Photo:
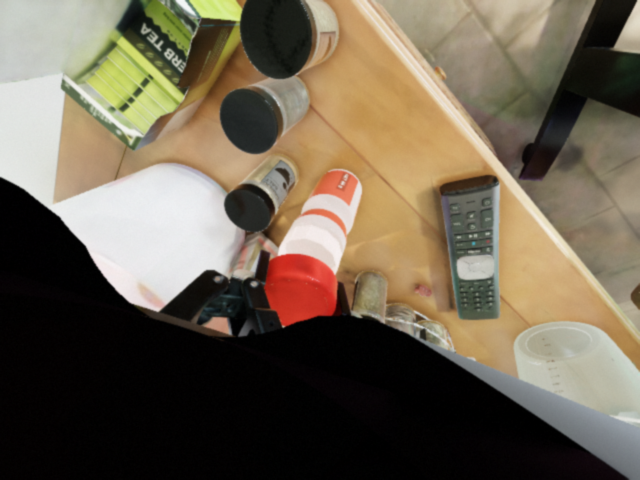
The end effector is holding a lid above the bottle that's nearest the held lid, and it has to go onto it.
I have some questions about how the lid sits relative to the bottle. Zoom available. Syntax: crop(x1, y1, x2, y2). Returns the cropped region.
crop(220, 220, 360, 360)
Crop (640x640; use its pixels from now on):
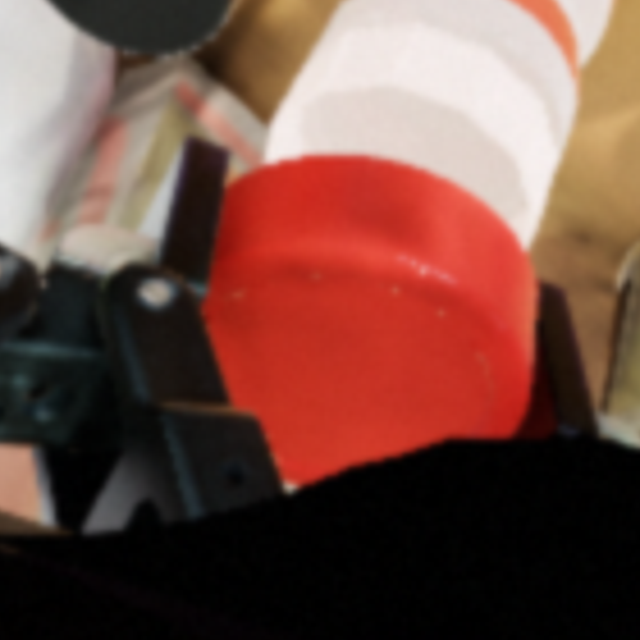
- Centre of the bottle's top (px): [398, 194]
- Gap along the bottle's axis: 22 mm
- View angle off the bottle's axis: 45°
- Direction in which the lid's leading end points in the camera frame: [0.08, -0.60, 0.80]
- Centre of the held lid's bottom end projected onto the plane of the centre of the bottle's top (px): [398, 192]
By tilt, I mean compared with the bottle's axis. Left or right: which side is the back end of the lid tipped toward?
Right
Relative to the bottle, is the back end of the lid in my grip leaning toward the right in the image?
Yes
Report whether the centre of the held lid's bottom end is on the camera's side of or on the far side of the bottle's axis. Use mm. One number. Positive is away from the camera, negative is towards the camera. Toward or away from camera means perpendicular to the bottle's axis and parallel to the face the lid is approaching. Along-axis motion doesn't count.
0
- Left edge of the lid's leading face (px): [186, 237]
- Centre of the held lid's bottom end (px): [359, 287]
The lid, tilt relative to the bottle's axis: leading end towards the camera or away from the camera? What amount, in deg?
4° away
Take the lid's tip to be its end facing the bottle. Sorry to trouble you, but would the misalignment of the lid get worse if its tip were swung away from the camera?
Yes
